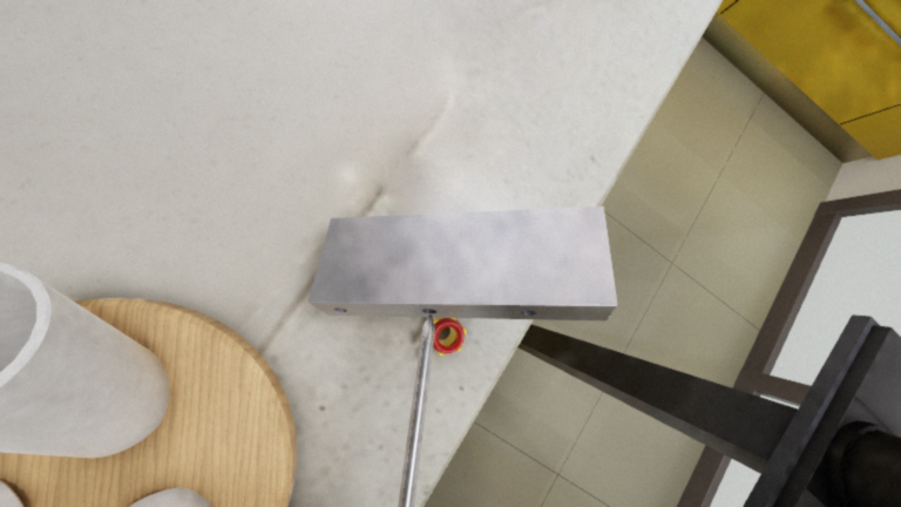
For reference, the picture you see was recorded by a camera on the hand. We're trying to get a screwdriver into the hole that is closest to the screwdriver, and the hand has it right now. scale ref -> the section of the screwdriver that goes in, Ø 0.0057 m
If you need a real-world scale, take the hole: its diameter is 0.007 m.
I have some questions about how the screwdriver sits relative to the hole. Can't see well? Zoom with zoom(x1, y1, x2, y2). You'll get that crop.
zoom(380, 260, 500, 380)
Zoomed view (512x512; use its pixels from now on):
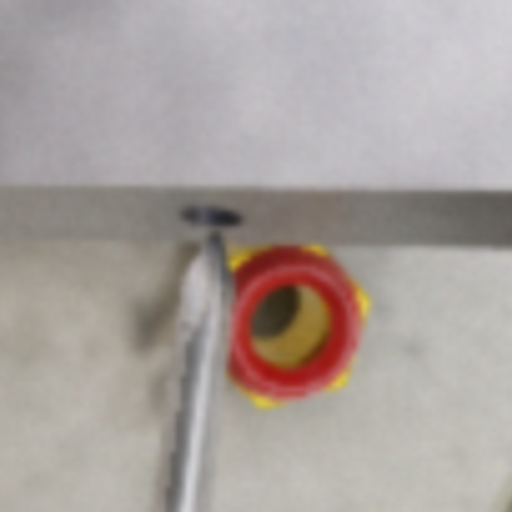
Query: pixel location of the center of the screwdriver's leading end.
(216, 232)
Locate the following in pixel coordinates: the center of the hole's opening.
(210, 217)
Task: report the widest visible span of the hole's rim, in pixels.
65 px
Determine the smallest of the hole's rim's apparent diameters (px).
19 px
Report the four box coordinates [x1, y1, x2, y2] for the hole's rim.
[178, 207, 242, 227]
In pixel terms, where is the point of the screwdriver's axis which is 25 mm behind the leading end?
(183, 483)
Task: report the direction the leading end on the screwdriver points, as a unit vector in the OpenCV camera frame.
[0.10, -0.90, 0.43]
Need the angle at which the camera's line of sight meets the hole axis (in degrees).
73°
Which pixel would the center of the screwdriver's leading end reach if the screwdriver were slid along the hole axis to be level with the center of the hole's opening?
(218, 207)
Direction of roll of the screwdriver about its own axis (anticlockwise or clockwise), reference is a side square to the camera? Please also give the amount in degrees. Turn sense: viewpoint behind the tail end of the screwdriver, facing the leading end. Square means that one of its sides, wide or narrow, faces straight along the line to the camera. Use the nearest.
Unclear from this view: probably between 1° anticlockwise and 44° anticlockwise. I'd look again from closer, or from another side.
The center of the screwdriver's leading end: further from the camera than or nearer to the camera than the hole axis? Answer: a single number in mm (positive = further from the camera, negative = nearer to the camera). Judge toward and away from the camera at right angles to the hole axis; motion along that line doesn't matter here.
-4
